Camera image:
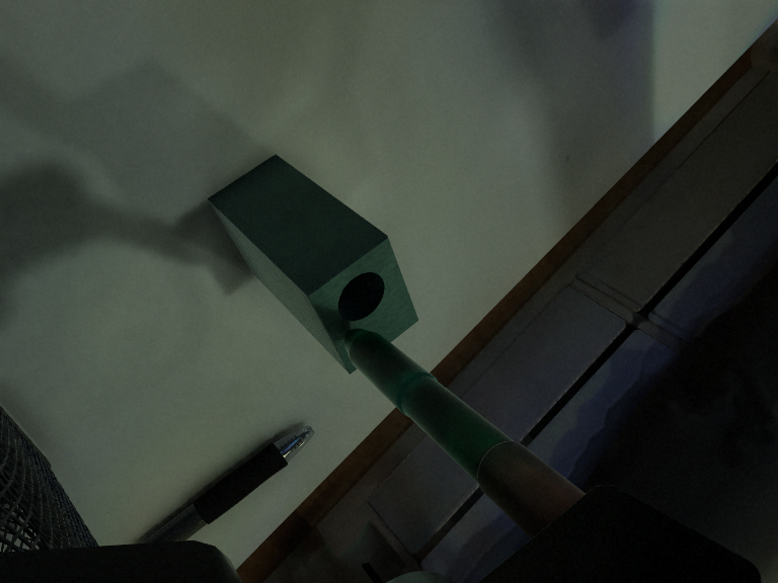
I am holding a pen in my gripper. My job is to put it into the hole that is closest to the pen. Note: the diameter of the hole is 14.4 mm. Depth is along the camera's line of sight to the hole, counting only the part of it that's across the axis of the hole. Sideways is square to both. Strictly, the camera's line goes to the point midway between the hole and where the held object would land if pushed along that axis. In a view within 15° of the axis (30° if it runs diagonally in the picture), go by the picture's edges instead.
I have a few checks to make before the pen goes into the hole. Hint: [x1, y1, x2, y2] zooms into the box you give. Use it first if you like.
[260, 240, 460, 440]
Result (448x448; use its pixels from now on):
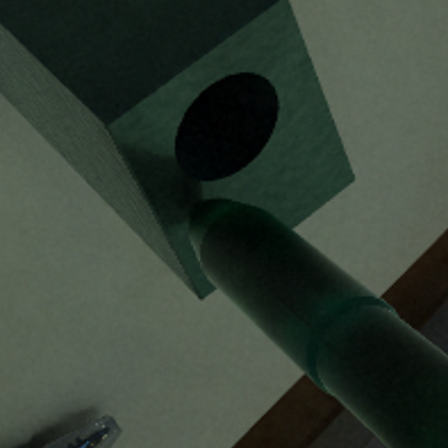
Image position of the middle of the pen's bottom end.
(200, 212)
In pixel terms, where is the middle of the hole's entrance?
(227, 127)
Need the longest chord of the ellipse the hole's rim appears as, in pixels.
124
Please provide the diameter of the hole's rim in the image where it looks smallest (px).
84
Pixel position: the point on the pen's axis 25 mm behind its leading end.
(284, 284)
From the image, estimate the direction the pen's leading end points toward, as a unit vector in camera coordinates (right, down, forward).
[-0.40, -0.24, 0.89]
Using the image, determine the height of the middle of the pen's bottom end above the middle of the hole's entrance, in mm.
1.5
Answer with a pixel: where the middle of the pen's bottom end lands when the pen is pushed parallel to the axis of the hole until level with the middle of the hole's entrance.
(193, 205)
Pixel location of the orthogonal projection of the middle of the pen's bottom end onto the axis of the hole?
(235, 134)
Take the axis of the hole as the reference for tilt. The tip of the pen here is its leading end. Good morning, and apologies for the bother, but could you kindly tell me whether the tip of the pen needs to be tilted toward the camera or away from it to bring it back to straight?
Toward
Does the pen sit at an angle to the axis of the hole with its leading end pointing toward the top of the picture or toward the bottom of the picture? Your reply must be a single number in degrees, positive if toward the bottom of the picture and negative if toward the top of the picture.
2
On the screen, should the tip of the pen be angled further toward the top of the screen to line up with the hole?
Yes
